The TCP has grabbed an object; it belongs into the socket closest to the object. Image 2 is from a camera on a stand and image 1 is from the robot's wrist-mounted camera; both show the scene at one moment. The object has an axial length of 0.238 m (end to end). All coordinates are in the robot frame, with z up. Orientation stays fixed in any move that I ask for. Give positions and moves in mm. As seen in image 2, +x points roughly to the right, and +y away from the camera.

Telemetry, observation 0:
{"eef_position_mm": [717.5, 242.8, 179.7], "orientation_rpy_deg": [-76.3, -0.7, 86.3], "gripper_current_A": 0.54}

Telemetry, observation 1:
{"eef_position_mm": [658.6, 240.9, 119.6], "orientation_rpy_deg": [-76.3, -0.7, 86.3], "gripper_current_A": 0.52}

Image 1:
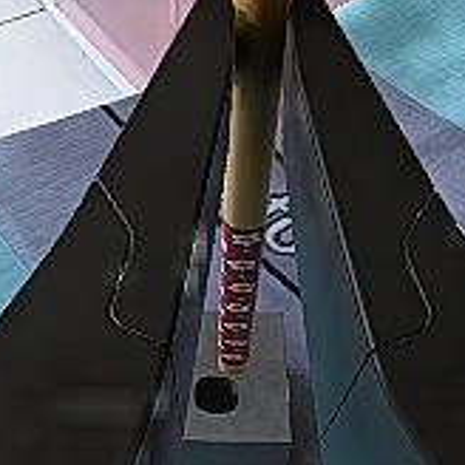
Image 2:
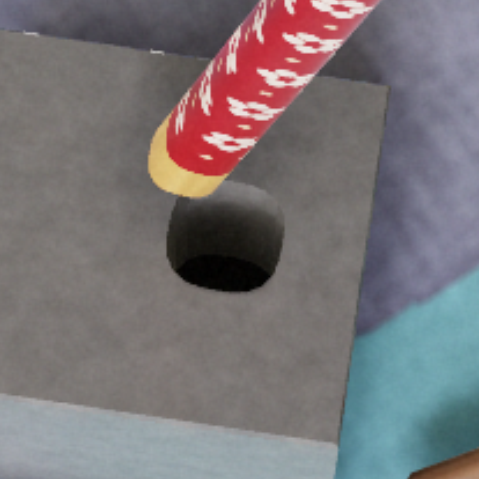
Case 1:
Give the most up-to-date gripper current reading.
0.52 A

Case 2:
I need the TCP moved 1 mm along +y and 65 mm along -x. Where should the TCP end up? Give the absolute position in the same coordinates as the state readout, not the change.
[593.6, 241.9, 119.6]

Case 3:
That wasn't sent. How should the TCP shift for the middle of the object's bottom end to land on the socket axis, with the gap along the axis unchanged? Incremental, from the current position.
[4.7, -4.4, 0.0]

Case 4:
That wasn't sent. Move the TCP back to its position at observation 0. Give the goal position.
[717.5, 242.8, 179.7]
